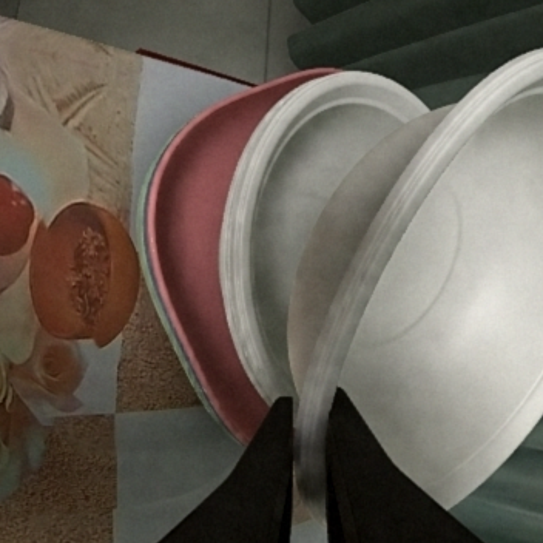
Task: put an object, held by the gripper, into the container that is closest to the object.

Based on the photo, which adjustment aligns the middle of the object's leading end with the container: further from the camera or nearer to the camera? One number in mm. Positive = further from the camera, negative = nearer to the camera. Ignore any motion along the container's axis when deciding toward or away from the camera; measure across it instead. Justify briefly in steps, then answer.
Leading end at (399, 263), container at (391, 257)
Gap along the axis ≈ 23.5 mm
Pushed straight in, it lands at (342, 264)
Its miss has a component of 48.9 px nearer to the camera
Scale that way ≈ 1.87 px/mm
Offset = 48.9 / 1.87 = 26.1 mm
Final answer: 26.1
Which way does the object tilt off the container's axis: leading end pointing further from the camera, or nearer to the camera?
Further
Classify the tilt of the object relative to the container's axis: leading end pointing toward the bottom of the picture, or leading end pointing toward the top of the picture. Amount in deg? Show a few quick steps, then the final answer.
Leading end at (399, 263)
30 mm back along its center line: (478, 306)
If it were straight, that would be at (488, 262)
The difference has a component of 43.7 px toward the bottom of the picture
At about 3.77 px/mm, that's 43.7 / 3.77 = 11.6 mm
Its rear end leans asin(11.6 / 30) = 23° that way, so its leading end points toward the top of the picture
Final answer: 23 deg up
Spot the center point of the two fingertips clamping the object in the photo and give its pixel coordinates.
(309, 414)
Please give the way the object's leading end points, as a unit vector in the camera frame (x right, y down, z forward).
[-0.56, -0.31, 0.77]
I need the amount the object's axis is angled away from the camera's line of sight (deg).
55
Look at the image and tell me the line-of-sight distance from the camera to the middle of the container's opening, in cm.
20.0 cm
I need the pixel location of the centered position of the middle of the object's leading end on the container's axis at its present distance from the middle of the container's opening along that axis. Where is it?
(445, 256)
